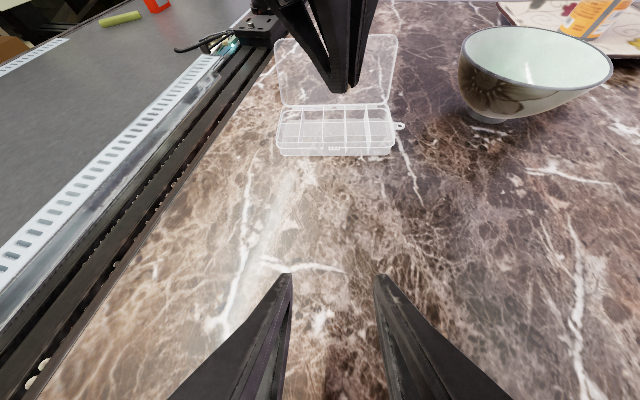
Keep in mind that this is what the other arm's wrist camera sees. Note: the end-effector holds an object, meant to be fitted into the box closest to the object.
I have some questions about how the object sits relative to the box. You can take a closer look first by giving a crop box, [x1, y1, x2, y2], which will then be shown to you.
[290, 60, 390, 160]
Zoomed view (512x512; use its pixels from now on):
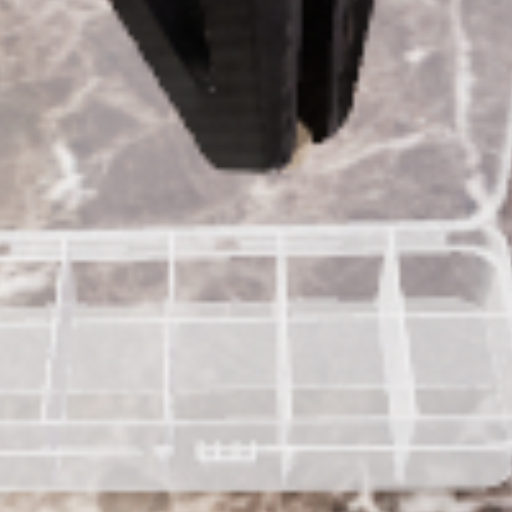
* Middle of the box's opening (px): (227, 368)
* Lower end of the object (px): (272, 159)
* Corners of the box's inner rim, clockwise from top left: (171, 321), (283, 319), (287, 419), (167, 420)
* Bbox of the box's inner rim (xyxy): [167, 319, 287, 420]
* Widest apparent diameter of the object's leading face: 73 px
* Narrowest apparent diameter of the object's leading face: 43 px
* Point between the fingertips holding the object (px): (279, 142)
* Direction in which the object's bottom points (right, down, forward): [0.05, 0.49, 0.87]
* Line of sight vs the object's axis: 59°
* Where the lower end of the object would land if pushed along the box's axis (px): (259, 391)
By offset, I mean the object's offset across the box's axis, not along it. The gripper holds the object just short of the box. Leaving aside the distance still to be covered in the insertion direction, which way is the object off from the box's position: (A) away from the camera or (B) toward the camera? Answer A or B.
B
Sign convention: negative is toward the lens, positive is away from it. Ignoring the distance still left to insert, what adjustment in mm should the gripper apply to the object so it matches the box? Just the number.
7
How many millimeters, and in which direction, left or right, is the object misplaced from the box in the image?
7 mm, right
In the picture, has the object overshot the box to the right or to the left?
It has overshot to the right.
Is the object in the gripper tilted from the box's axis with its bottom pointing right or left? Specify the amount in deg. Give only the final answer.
0°
